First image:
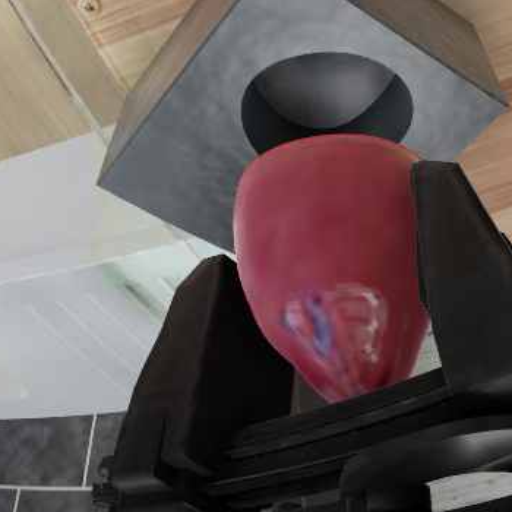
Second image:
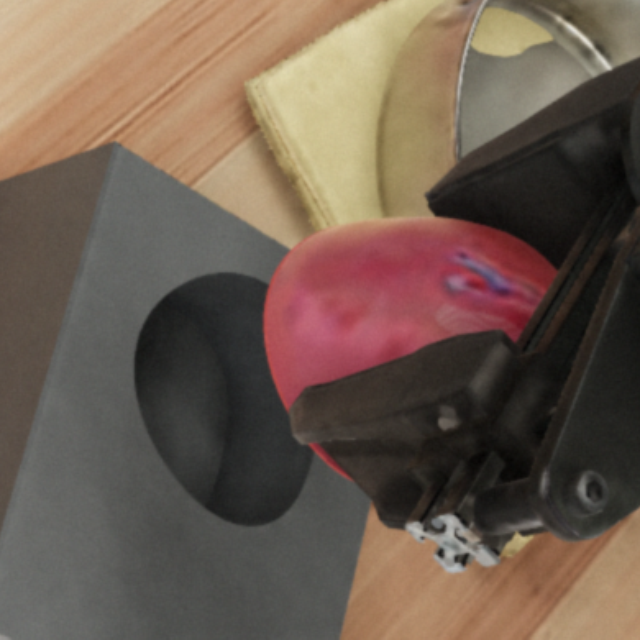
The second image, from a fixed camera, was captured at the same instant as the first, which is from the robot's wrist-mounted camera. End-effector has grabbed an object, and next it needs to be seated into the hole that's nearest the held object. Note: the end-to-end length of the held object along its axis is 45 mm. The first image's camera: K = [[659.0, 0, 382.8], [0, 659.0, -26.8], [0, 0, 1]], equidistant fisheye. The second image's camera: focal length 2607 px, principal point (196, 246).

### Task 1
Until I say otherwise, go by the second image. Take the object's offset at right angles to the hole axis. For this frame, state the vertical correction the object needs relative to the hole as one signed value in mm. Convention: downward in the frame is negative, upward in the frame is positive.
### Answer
-2 mm
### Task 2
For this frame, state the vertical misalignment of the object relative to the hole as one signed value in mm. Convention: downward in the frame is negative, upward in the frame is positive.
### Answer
+2 mm
